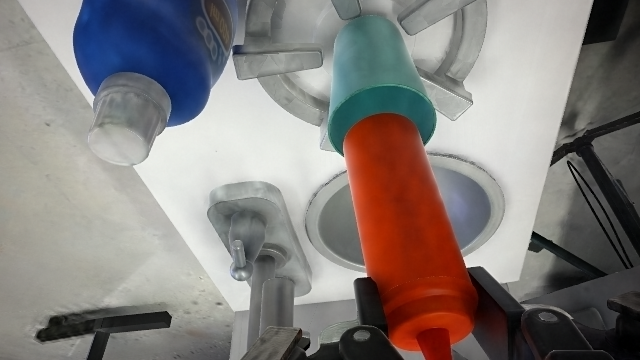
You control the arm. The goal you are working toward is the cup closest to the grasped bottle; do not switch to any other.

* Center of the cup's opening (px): [381, 128]
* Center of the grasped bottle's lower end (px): [380, 142]
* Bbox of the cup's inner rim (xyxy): [330, 86, 434, 163]
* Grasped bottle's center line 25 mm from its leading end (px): [391, 181]
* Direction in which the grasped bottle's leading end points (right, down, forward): [-0.09, -0.72, 0.69]
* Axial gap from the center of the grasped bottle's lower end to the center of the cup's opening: 2 mm
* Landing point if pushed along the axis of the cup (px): [380, 138]
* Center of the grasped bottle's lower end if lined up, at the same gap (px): [382, 131]
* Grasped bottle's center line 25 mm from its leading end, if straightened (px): [387, 183]

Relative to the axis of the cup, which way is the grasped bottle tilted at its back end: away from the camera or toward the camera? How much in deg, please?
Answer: 1.3 degrees toward

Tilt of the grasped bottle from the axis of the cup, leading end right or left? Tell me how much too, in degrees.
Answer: 4.2 degrees left

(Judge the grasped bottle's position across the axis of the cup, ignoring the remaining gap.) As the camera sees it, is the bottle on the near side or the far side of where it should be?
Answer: the far side
